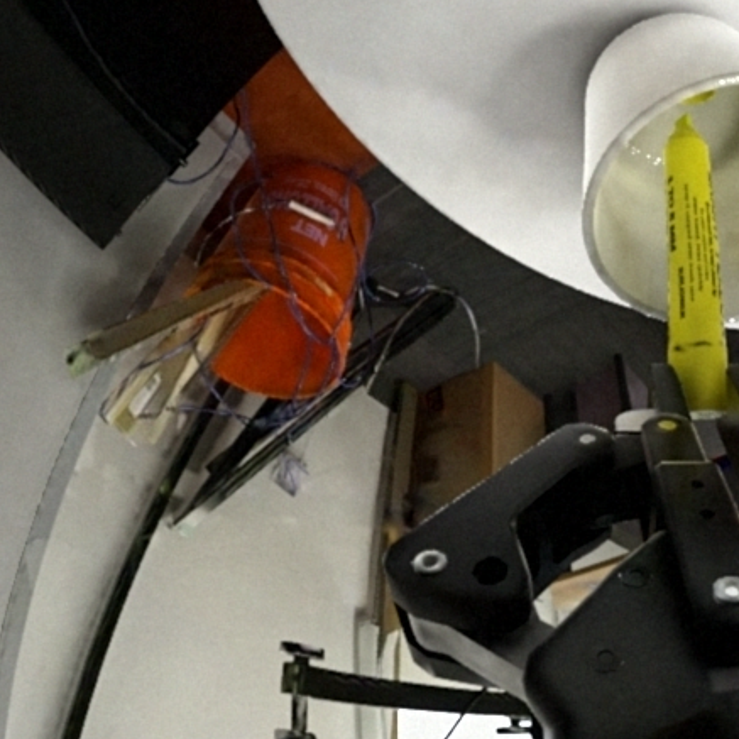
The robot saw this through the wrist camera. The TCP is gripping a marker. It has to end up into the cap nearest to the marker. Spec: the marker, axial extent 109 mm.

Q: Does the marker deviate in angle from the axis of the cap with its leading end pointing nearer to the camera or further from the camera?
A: Further
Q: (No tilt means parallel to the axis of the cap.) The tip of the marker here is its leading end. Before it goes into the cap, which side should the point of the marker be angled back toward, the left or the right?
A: It should be angled back toward the left.
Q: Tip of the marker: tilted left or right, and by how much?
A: Right by 3.6°
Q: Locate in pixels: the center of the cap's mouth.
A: [694, 94]
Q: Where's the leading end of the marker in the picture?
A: [683, 114]
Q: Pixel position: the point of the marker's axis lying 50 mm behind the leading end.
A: [693, 234]
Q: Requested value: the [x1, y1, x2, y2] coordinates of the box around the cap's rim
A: [675, 85, 714, 103]
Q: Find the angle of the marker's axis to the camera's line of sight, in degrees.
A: 52.1°
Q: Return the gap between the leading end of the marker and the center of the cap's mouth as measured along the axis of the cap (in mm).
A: 5 mm
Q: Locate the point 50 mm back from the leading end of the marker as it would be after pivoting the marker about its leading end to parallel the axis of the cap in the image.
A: [704, 245]
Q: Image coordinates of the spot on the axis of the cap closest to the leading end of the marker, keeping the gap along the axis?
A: [697, 108]
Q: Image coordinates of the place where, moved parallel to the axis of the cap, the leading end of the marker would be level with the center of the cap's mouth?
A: [681, 101]
